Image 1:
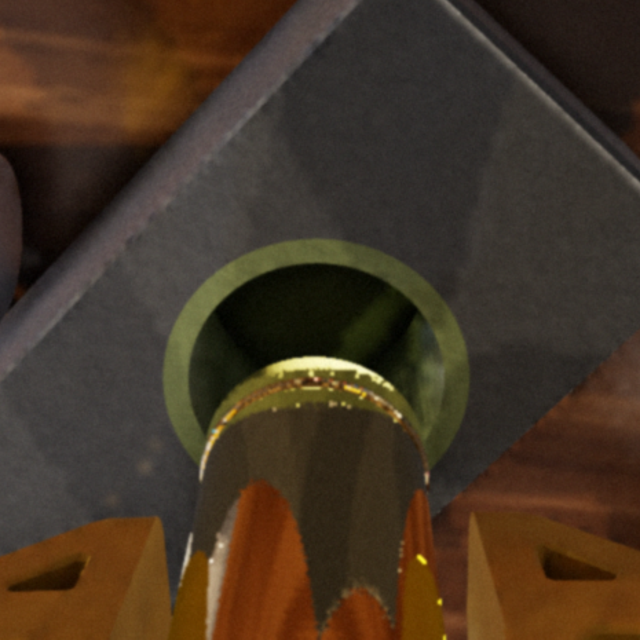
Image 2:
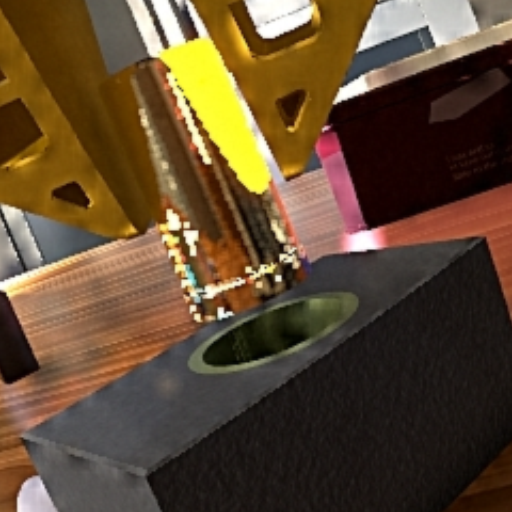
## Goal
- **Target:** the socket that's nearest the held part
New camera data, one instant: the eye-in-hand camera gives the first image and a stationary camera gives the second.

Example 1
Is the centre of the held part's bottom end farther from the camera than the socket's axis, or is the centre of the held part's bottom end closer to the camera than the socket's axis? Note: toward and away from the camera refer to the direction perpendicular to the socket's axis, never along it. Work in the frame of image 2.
closer

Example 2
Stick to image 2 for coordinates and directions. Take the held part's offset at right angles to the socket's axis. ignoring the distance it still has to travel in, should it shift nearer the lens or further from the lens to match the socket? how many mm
further from the lens, 3.4 mm

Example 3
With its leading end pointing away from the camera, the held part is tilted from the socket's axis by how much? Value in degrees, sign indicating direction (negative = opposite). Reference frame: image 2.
-1

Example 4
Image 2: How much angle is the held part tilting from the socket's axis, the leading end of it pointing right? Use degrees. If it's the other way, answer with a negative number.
+1

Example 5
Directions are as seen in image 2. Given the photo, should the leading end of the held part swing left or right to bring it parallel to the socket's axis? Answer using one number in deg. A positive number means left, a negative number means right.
+1
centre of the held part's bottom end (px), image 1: (315, 457)
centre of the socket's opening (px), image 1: (316, 382)
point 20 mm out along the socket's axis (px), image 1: (316, 498)
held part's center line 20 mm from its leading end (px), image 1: (310, 597)
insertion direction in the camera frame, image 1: [0.00, -0.26, 0.97]
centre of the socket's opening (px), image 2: (272, 330)
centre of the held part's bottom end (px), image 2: (252, 293)
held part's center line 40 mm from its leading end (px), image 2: (157, 68)
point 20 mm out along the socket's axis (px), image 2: (230, 223)
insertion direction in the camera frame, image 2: [0.38, 0.92, 0.14]
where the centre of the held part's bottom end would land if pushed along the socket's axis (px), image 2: (270, 337)
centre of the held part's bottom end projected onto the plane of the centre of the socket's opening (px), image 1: (315, 412)

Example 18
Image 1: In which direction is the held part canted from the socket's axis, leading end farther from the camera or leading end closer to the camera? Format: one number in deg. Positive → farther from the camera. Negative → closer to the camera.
+1
